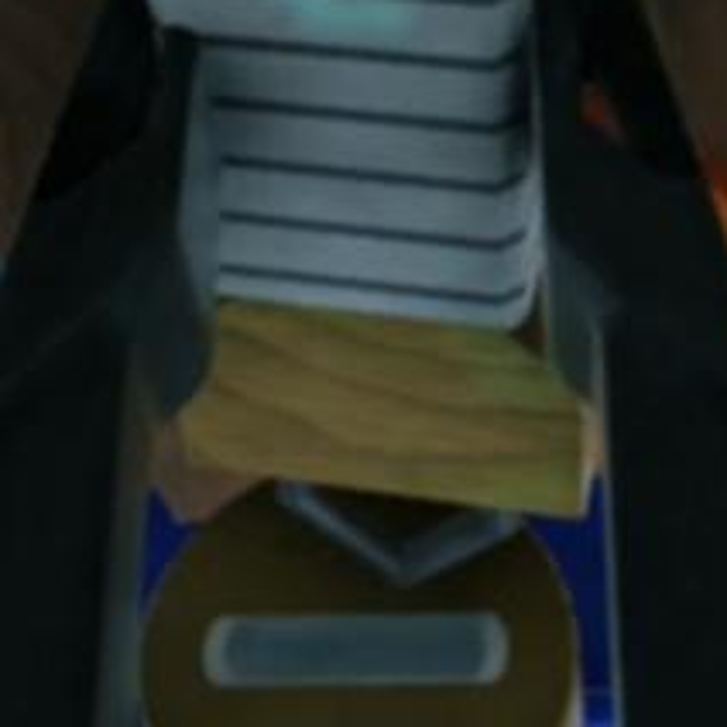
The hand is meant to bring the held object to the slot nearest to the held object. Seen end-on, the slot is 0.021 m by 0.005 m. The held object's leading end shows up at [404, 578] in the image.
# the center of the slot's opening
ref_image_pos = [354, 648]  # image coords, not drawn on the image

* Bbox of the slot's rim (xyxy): [223, 617, 487, 679]
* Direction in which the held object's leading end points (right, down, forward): [0.08, 0.76, 0.65]
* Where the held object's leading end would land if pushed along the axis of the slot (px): [405, 586]
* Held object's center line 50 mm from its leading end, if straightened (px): [335, 208]
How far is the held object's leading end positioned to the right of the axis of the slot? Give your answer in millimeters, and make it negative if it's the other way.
5.0
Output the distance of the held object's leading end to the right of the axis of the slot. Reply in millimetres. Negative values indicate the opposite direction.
5.0
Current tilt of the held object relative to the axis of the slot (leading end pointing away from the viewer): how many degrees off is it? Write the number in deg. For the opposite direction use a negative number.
-9
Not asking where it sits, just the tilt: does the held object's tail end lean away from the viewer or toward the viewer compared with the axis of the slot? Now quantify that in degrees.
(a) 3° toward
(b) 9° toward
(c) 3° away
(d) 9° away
d
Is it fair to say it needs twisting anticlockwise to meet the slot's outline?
Yes
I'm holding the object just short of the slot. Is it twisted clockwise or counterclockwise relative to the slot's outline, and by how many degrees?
Clockwise, 10 degrees.
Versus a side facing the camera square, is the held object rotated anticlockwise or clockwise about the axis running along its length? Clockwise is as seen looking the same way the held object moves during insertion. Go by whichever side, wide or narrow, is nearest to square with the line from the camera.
Clockwise
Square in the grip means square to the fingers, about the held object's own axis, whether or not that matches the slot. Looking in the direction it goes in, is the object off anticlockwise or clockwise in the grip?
clockwise
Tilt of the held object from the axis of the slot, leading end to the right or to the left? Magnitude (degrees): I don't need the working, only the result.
Left, 4°
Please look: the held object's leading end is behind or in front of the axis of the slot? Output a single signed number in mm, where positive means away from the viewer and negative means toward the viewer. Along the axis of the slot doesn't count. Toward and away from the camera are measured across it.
4.3
